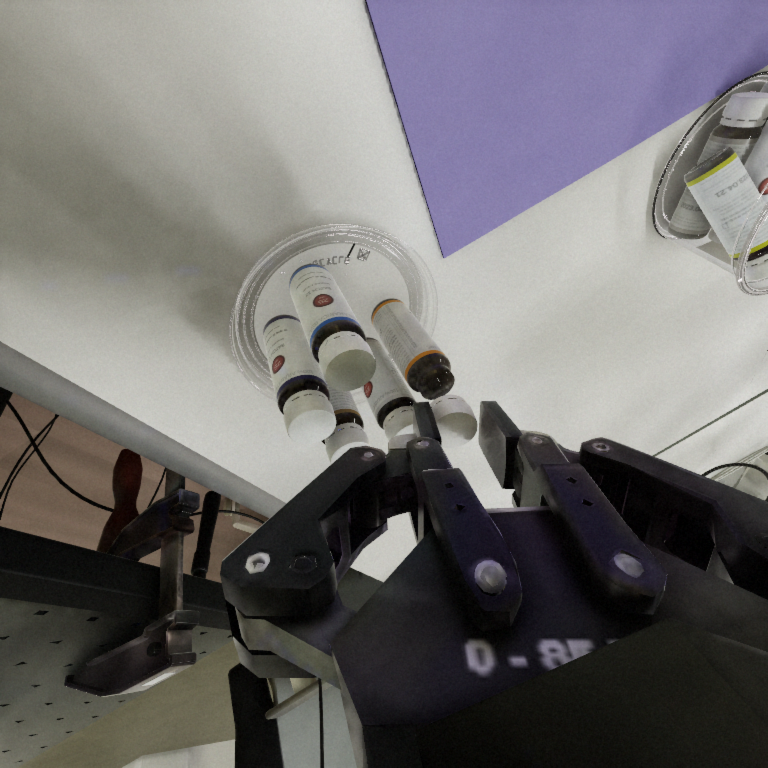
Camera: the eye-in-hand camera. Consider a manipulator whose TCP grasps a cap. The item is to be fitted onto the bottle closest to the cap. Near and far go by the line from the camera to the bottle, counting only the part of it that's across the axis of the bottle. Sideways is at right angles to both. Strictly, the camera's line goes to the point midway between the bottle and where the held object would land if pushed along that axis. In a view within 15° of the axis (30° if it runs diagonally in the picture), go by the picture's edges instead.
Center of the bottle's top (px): x=438, y=386
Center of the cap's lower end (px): x=446, y=412
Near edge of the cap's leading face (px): x=437, y=397
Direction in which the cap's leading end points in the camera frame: [-0.11, -0.56, 0.82]
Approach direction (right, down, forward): [-0.34, -0.63, 0.69]
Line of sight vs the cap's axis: 41.3°
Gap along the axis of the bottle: 14.3 mm
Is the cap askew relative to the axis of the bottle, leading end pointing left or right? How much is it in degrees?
Right, 7.9°
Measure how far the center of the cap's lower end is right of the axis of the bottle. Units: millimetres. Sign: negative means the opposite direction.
-3.5
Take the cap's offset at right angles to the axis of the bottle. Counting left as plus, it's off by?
3.5 mm
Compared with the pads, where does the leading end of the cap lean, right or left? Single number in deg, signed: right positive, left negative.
-4.6
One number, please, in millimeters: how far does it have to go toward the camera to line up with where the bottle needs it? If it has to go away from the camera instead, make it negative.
+2.2 mm
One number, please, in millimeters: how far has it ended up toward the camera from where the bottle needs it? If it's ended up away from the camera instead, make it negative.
-2.2 mm
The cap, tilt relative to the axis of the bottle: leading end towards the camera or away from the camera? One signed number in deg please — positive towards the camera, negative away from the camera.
-14.2
